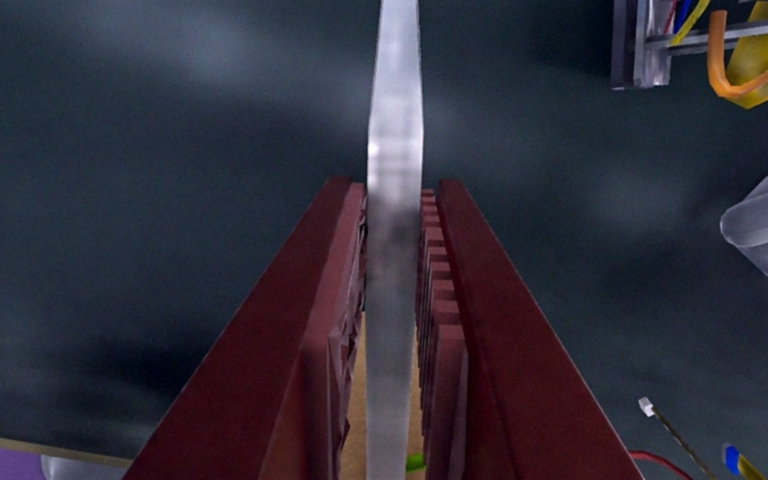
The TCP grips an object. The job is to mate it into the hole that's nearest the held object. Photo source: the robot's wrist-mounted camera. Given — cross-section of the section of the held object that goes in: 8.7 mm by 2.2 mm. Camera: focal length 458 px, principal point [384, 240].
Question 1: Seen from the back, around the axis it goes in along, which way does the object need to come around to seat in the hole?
Counterclockwise

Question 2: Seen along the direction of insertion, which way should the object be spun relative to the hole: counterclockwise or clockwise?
It should be spun counterclockwise.

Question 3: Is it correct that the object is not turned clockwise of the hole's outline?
No

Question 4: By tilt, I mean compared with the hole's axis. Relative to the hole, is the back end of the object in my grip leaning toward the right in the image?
Yes

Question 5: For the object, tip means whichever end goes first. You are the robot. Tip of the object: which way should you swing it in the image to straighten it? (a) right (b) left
a

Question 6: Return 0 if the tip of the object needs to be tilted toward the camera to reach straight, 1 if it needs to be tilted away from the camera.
0

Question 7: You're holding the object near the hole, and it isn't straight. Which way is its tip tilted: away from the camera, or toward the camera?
away

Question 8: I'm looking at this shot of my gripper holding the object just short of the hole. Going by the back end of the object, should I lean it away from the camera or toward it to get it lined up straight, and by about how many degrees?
Away from the camera, 2°

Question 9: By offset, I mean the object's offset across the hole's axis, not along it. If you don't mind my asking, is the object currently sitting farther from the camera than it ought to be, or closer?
closer

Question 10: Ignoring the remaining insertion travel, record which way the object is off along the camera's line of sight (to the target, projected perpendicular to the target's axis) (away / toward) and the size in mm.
Toward, 5.9 mm

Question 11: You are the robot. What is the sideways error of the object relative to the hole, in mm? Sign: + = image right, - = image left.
-4.4 mm

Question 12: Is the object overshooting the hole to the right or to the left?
left
